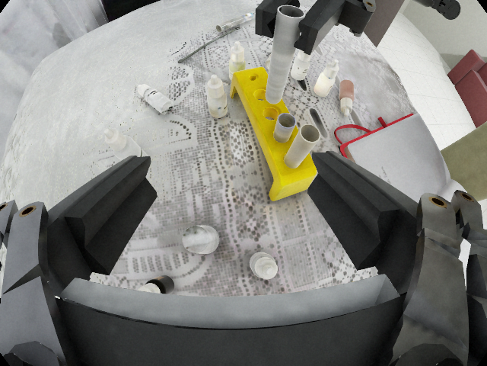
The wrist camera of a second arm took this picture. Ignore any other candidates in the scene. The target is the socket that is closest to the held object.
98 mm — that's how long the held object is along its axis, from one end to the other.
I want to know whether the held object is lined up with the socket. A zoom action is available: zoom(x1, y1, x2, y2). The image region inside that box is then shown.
zoom(230, 50, 330, 150)
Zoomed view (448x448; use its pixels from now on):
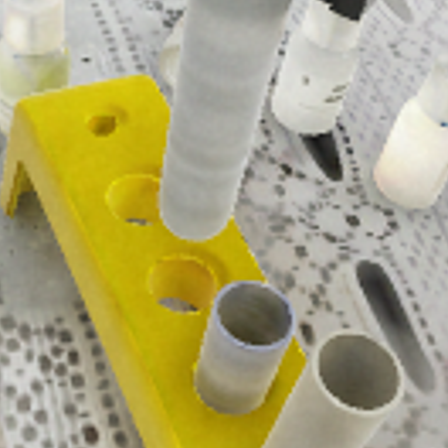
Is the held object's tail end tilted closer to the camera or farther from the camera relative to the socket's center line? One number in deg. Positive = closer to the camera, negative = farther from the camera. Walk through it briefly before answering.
If it were straight, the held object would be seen about 41° from end-on
It's seen about 37° from end-on
Its tail end leans 41 - 37 = 4° closer to the camera, so its bottom points farther from the camera
Answer: 4
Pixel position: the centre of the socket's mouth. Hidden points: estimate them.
(183, 283)
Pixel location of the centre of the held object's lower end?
(192, 219)
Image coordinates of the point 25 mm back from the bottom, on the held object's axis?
(207, 146)
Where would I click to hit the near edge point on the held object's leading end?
(186, 243)
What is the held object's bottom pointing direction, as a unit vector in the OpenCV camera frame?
[0.00, 0.21, 0.98]
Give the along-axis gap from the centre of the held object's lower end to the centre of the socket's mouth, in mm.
19.7
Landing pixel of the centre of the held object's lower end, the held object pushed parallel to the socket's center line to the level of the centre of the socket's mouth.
(179, 272)
